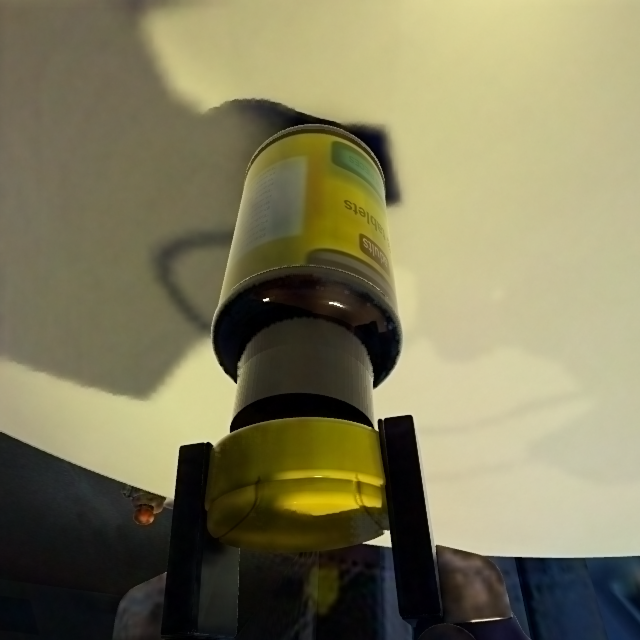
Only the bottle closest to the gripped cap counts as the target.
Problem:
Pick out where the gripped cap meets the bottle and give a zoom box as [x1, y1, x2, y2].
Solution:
[130, 290, 450, 610]
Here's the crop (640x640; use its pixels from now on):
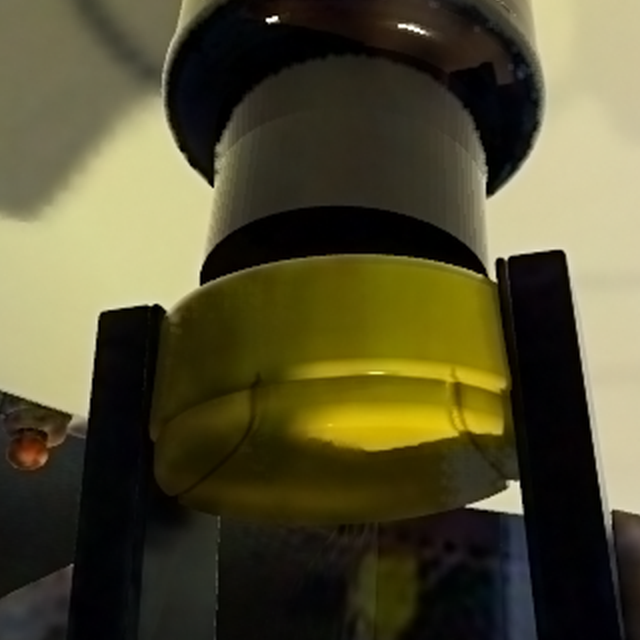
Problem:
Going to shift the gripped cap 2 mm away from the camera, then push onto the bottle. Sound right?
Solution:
Not yet. That move goes the wrong way. Tilt the gripped cap's tail end 5° left and 8° towards the camera, pivoting on its leading end. Move the gripped cap 2 mm towards the camera. Then push it straight on.
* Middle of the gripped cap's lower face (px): (342, 333)
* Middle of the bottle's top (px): (345, 295)
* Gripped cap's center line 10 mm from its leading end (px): (345, 423)
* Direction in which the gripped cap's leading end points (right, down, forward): [-0.06, -0.81, 0.59]
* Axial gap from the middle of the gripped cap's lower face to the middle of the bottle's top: 4 mm
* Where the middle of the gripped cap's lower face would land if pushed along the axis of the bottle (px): (343, 305)
